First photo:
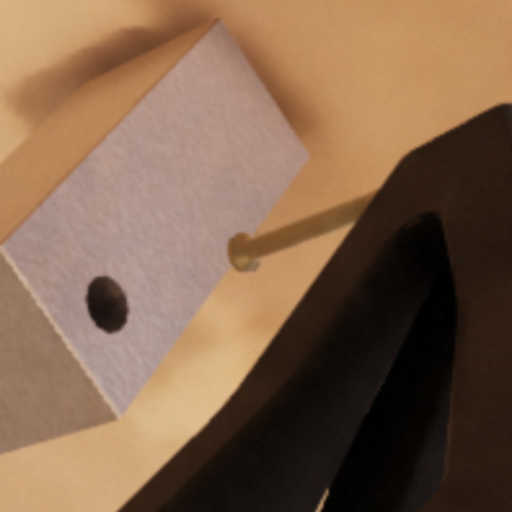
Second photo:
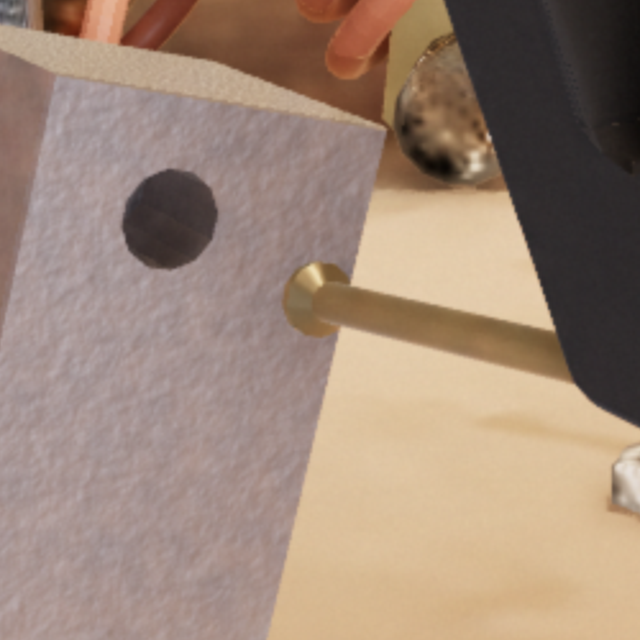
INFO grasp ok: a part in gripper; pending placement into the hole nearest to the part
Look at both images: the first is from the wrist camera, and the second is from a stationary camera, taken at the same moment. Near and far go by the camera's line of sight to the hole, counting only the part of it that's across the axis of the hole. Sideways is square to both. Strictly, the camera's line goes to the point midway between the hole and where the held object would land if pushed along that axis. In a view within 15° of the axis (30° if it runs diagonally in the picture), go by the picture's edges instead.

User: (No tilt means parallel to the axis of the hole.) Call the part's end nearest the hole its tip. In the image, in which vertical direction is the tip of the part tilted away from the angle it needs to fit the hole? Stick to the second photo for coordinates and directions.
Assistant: Down

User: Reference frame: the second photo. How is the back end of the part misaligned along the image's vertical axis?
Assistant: Tilted up

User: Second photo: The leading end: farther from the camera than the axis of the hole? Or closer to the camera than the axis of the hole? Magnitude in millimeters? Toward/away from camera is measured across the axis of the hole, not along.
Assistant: farther, 0.2 mm

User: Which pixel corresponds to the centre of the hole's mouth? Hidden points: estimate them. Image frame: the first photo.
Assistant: [107, 304]

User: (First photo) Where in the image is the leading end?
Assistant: [239, 254]

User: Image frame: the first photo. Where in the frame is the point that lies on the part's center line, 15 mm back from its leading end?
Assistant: [329, 220]

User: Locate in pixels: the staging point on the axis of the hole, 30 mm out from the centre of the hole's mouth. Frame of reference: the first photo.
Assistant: [291, 237]

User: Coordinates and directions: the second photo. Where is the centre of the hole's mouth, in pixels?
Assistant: [170, 219]

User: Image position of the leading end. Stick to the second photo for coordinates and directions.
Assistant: [310, 297]

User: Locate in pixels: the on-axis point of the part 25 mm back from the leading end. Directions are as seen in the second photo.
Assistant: [550, 353]

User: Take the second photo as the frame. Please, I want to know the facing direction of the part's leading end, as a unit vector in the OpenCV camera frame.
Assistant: [-0.40, -0.14, 0.91]

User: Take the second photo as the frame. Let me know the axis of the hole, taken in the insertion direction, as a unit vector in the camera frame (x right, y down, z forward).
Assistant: [-0.32, -0.25, 0.91]

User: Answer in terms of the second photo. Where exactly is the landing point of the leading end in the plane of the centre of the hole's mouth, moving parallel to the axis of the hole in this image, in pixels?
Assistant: [170, 223]

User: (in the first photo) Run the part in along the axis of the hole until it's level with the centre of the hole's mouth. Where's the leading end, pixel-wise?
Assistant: [108, 302]
